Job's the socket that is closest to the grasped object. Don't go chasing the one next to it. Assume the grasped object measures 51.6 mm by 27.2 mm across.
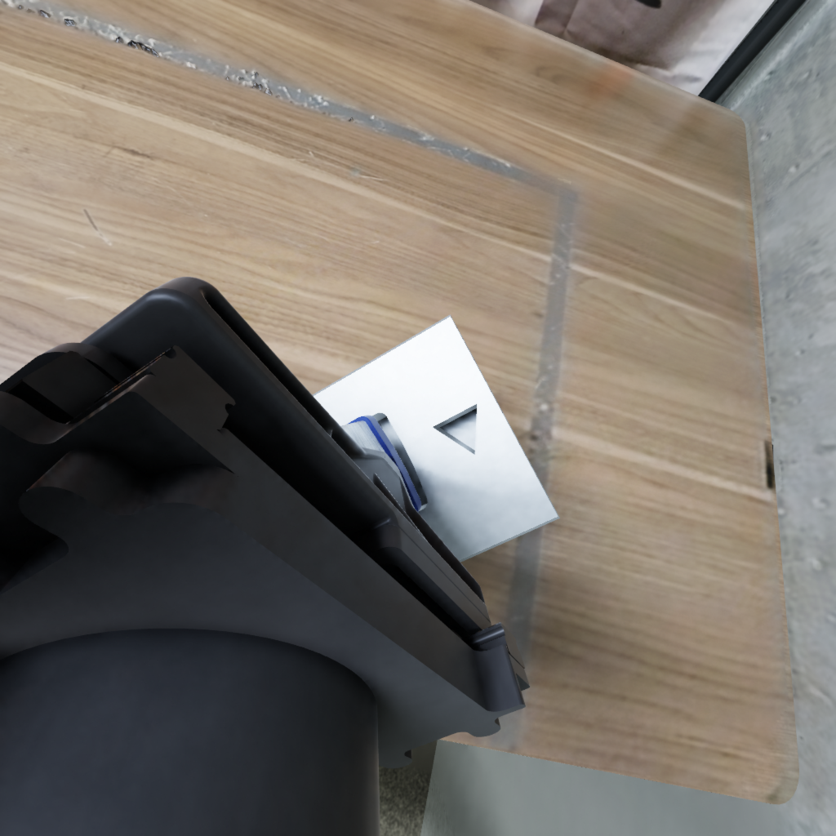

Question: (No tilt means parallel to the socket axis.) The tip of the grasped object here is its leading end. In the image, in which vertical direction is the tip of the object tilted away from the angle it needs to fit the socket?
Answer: Up
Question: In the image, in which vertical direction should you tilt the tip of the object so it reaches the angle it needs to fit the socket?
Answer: Down
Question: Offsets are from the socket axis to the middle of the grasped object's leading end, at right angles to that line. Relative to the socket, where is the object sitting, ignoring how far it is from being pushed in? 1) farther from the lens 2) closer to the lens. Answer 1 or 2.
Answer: 1
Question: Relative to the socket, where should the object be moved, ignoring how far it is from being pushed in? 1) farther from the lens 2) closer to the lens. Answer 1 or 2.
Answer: 2
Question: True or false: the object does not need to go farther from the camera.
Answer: True
